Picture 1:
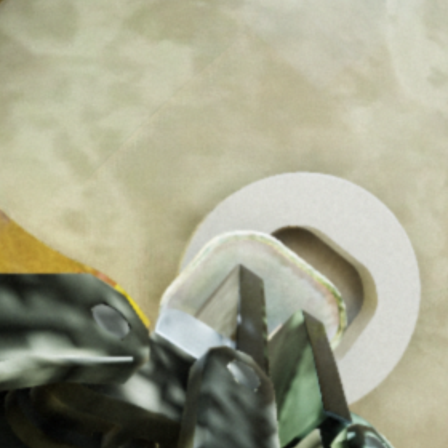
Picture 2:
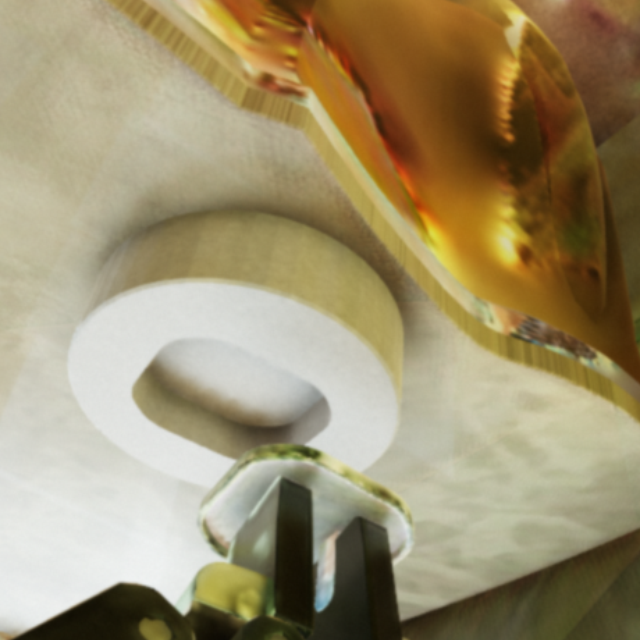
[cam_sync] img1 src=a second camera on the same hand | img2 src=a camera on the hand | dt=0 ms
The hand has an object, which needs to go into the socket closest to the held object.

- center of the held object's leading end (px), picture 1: (253, 317)
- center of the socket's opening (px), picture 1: (306, 299)
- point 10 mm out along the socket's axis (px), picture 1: (316, 304)
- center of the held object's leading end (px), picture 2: (306, 521)
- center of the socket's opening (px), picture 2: (229, 406)
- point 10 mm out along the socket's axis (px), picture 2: (222, 441)
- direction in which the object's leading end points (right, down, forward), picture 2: [0.10, -0.63, 0.77]
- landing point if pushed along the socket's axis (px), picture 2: (320, 410)
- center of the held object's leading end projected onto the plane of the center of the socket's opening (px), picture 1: (237, 300)
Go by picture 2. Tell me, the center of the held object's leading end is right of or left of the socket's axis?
right
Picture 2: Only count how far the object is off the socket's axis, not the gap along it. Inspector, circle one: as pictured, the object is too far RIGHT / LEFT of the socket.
Right
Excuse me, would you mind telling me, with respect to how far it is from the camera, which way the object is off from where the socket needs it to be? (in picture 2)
Too near the camera
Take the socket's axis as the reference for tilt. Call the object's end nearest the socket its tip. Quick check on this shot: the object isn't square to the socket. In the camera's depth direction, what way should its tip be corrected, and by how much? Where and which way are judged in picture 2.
Toward the camera, 14°
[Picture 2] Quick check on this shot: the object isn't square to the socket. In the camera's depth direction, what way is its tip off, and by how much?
Away from the camera, 14°
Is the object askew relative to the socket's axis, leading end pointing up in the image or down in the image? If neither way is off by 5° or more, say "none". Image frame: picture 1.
up
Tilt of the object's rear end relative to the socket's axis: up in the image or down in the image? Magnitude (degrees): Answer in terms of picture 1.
down, 13°
